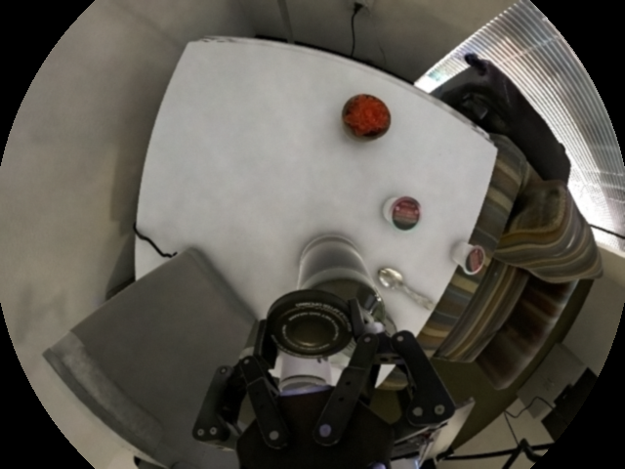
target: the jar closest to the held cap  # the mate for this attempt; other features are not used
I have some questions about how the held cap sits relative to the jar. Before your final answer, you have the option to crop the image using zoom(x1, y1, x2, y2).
zoom(190, 200, 420, 430)
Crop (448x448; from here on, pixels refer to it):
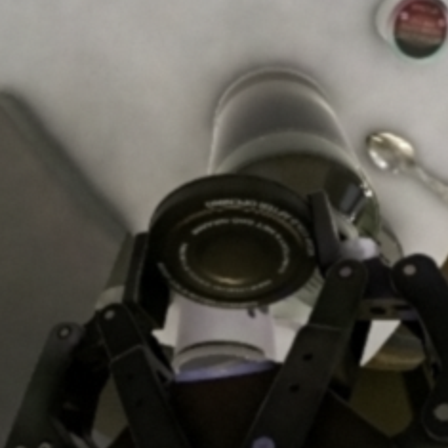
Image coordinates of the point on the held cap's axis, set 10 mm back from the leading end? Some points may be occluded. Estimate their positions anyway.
(234, 259)
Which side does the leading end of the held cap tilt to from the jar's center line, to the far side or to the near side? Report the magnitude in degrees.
6.2 deg to the near side
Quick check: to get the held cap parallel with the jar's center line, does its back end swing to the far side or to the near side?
near side
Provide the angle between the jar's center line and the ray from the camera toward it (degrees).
43.1
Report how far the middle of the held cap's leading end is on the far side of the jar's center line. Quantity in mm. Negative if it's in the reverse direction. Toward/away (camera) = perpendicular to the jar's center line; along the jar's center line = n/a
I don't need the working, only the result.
-24.9
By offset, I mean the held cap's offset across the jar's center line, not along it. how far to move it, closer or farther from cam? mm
farther, 24.9 mm
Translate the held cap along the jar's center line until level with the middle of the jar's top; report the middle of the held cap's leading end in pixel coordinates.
(235, 234)
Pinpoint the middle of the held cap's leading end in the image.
(234, 241)
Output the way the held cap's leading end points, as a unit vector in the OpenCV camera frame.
[0.01, -0.36, 0.93]
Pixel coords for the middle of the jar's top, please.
(297, 275)
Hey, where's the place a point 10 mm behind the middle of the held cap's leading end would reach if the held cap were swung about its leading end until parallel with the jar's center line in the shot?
(234, 257)
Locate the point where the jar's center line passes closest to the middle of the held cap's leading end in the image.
(298, 282)
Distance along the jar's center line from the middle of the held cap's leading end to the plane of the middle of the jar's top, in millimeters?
4.4 mm
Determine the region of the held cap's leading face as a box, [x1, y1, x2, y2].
[149, 172, 321, 294]
